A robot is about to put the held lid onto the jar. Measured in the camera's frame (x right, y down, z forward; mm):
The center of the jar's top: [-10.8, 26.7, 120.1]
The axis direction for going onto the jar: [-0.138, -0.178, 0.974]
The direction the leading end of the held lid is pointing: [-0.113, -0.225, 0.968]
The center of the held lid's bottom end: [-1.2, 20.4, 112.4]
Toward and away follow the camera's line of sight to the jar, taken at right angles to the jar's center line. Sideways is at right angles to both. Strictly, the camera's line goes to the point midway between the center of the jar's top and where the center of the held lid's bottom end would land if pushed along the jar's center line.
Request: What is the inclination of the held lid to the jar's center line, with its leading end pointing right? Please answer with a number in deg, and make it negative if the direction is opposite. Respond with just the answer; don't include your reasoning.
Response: +2
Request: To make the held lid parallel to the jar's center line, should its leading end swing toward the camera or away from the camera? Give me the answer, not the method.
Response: away
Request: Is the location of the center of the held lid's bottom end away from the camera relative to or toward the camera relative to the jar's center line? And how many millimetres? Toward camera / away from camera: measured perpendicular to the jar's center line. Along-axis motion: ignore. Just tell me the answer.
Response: toward, 5.6 mm
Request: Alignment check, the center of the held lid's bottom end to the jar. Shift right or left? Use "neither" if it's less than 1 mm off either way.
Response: left
